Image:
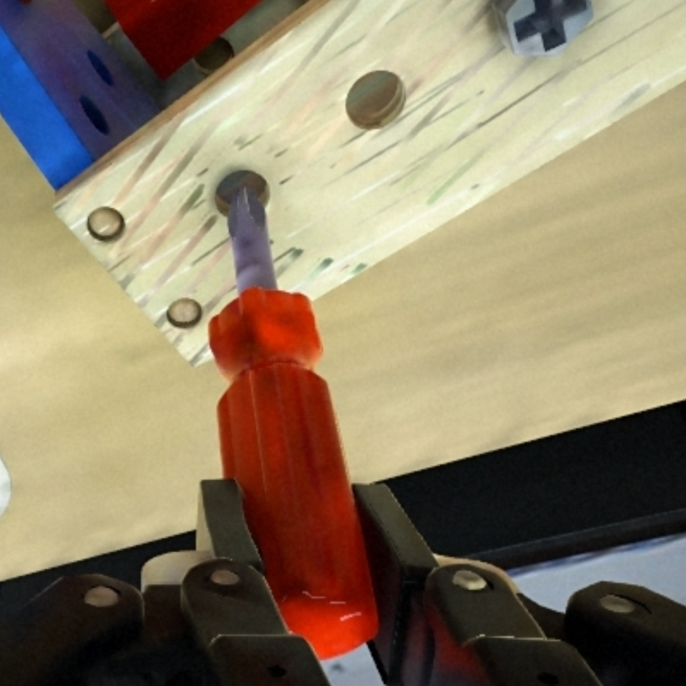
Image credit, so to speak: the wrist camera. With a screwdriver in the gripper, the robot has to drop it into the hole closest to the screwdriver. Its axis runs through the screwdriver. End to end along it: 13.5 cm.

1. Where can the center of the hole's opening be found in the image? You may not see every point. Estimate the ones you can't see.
(242, 196)
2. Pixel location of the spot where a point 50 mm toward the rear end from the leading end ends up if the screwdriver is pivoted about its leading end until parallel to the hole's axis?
(261, 296)
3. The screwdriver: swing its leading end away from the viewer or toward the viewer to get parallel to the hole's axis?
away
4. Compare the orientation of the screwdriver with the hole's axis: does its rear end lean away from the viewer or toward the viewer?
away
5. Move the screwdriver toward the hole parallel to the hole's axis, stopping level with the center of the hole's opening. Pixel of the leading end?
(241, 184)
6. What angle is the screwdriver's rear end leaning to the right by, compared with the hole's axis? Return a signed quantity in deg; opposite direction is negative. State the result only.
-1
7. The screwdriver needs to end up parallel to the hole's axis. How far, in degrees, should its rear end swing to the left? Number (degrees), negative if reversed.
-1
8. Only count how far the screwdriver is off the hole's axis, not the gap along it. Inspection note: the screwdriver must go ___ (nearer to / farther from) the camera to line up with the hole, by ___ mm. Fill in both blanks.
Farther from, 3.5 mm
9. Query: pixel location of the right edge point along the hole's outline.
(269, 190)
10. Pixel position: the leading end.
(243, 193)
